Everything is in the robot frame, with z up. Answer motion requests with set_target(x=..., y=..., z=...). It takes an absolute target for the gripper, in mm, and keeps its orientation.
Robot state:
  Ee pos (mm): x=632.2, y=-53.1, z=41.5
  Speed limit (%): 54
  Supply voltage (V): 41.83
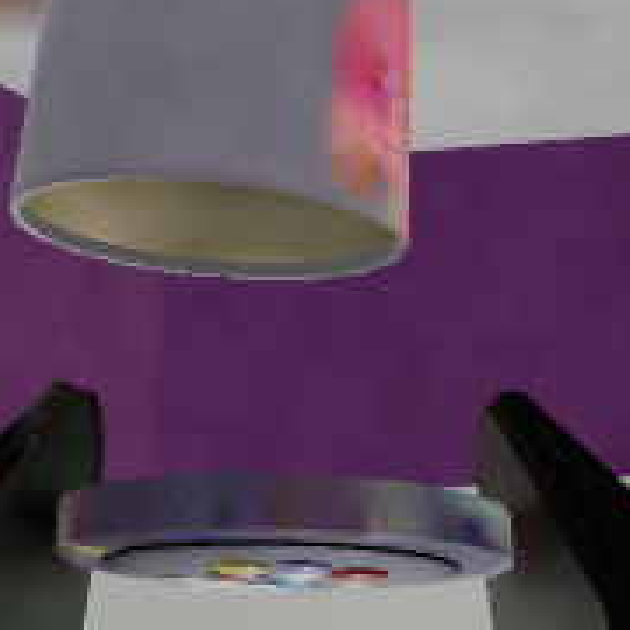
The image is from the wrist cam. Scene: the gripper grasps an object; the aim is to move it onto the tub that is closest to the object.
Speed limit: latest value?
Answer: 54%
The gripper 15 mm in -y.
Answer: set_target(x=632.2, y=-68.1, z=41.5)
